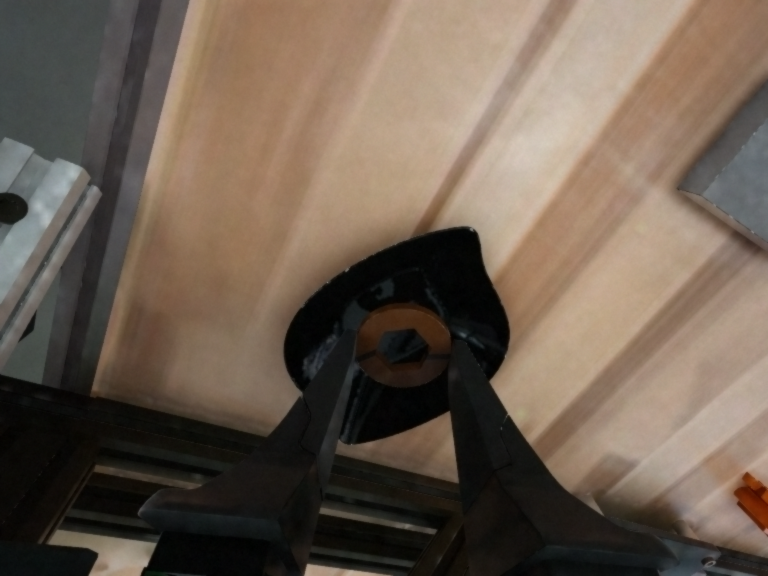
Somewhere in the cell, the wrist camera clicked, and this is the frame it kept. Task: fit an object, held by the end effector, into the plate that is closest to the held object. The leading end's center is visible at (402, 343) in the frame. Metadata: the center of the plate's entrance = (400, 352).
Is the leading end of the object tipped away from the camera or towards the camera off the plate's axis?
away

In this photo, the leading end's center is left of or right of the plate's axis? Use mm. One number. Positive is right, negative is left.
1.8

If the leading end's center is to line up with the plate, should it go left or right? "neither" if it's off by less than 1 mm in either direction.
left

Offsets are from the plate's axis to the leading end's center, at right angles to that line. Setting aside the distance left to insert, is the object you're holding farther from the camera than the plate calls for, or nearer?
Nearer

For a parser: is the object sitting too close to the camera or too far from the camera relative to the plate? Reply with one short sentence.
It is too close to the camera.

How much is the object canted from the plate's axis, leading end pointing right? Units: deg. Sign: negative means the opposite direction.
9

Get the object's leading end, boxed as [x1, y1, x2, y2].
[355, 302, 450, 379]

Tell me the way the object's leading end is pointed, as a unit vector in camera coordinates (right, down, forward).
[0.05, -0.47, 0.88]

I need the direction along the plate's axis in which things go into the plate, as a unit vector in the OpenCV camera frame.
[-0.11, -0.47, 0.87]

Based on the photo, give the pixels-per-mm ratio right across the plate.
2.5

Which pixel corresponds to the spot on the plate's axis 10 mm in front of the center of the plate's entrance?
(404, 368)

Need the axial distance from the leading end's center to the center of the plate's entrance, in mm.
3.4 mm

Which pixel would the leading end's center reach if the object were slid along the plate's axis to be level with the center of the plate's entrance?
(401, 338)
